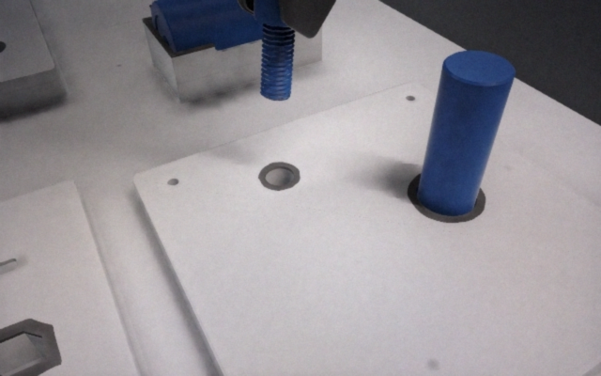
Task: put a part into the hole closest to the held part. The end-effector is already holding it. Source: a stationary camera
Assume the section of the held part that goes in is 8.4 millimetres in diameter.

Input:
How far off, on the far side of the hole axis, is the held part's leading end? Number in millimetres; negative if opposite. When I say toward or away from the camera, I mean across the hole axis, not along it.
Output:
+3
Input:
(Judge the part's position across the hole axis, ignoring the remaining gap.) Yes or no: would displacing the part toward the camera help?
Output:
Yes
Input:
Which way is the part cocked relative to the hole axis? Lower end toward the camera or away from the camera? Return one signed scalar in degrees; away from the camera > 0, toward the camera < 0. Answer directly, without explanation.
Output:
-7
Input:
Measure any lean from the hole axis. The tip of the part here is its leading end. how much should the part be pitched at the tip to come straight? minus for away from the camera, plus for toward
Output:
-7°
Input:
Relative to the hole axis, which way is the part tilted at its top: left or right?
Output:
Right
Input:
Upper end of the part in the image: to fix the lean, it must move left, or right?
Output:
left
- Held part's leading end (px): (275, 94)
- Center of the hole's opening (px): (279, 175)
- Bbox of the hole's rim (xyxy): [264, 166, 294, 185]
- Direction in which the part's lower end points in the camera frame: [-0.09, 0.81, 0.57]
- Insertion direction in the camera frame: [0.02, 0.73, 0.68]
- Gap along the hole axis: 26 mm
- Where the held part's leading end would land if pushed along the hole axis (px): (280, 169)
